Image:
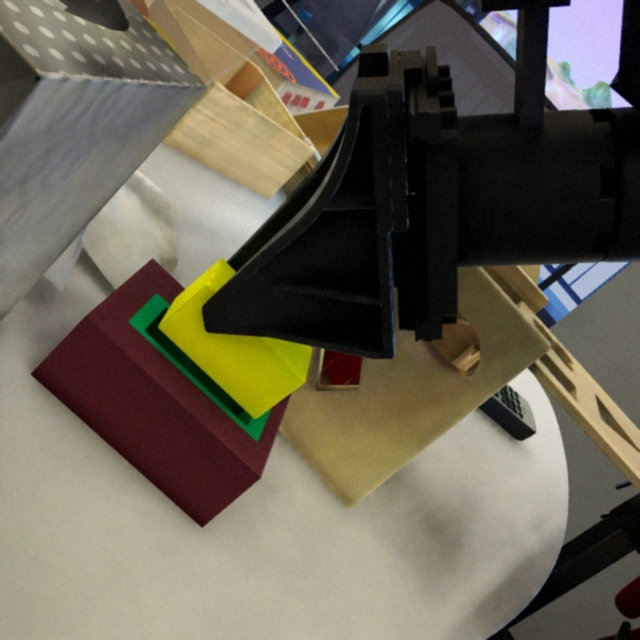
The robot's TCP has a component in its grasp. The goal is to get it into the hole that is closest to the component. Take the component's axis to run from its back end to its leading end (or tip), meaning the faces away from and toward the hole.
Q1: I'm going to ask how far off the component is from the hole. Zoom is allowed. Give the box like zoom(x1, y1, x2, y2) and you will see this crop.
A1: zoom(90, 250, 300, 460)
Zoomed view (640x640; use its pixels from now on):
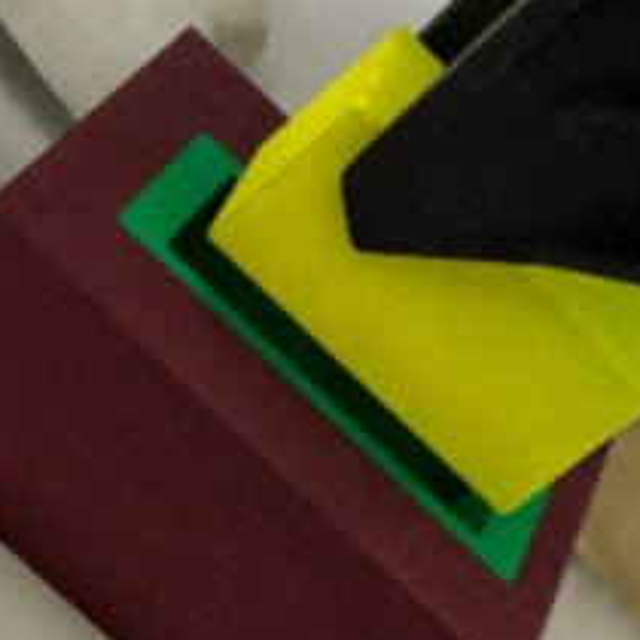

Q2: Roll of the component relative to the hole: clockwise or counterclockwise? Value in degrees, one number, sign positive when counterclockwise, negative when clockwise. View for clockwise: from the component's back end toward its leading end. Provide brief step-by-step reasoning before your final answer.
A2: Across its leading end, its midline runs from (231, 190) to (518, 465)
Matched to the hole, that would run from (237, 182) to (515, 475)
So it's rolled about 5° counterclockwise
Answer: +5
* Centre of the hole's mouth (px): (352, 350)
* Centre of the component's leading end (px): (378, 331)
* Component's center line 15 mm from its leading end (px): (450, 272)
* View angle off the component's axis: 61 degrees

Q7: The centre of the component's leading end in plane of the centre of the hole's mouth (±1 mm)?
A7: No
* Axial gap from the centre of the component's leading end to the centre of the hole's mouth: 5.3 mm
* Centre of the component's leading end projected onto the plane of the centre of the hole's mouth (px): (354, 353)
